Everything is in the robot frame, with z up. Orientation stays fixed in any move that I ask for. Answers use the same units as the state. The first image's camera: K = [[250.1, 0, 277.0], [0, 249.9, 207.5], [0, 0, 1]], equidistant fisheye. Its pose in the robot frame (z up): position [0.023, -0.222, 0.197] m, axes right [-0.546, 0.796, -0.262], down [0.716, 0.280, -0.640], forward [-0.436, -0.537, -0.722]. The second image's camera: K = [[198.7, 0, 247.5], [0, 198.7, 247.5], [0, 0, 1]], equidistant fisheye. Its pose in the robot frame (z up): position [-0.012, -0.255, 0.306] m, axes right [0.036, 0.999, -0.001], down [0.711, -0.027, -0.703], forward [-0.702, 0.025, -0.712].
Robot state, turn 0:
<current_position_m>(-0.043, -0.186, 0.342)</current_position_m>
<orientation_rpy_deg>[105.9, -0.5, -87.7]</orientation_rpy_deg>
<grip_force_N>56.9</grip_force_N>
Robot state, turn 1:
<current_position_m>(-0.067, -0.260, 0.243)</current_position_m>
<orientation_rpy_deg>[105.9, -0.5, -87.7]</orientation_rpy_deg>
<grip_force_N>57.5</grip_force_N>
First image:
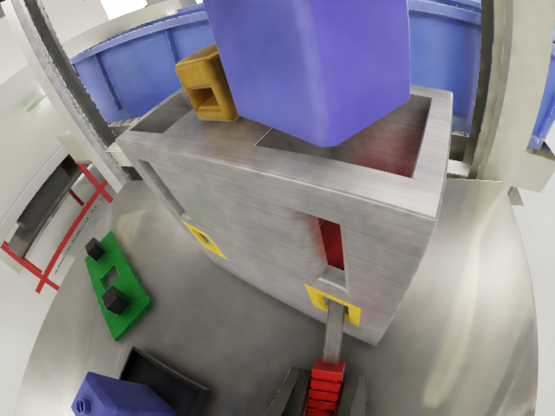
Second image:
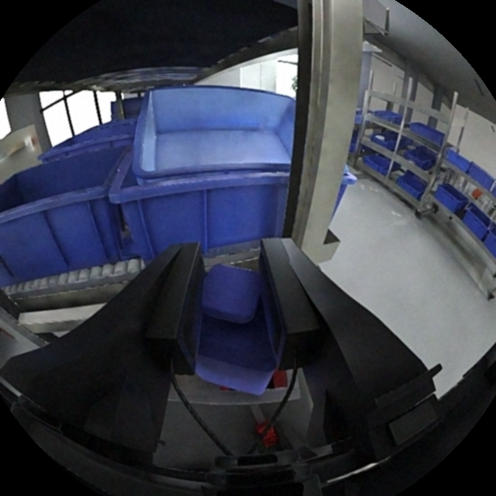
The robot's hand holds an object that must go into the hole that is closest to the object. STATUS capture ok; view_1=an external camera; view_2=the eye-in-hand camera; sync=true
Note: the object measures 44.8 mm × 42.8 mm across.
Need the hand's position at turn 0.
(-0.043, -0.186, 0.342)
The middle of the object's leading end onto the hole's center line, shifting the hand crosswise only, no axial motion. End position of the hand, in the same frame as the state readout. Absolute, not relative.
(-0.068, -0.250, 0.243)
